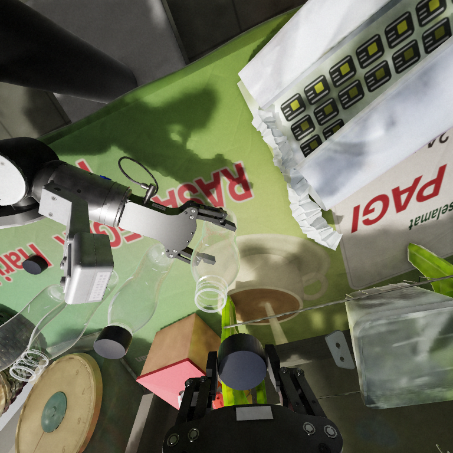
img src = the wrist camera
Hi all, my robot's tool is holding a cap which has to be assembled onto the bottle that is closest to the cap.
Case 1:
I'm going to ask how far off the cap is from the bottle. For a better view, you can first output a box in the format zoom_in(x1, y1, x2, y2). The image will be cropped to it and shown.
zoom_in(150, 220, 310, 380)
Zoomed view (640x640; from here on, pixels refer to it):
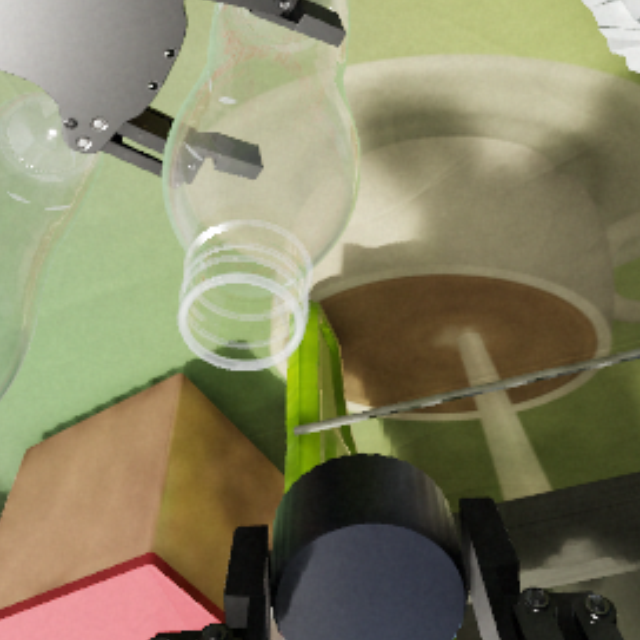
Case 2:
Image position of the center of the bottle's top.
(241, 326)
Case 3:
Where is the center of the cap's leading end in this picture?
(362, 532)
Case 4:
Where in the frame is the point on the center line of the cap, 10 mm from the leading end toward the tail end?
(366, 571)
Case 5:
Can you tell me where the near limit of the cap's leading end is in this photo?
(366, 452)
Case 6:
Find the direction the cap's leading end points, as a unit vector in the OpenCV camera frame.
[-0.02, -0.20, 0.98]
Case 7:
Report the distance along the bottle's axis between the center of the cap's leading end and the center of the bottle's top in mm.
42.4 mm
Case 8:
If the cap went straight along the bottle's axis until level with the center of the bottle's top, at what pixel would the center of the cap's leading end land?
(356, 375)
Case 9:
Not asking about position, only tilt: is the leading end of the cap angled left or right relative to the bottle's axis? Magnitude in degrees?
2 deg left
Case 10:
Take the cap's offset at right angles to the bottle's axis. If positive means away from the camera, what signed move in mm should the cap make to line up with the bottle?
-15.9 mm
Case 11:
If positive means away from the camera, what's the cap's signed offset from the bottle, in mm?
+15.9 mm
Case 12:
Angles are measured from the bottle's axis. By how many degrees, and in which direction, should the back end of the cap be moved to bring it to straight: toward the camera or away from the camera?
14°, away from the camera
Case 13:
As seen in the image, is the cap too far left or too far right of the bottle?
Too far right
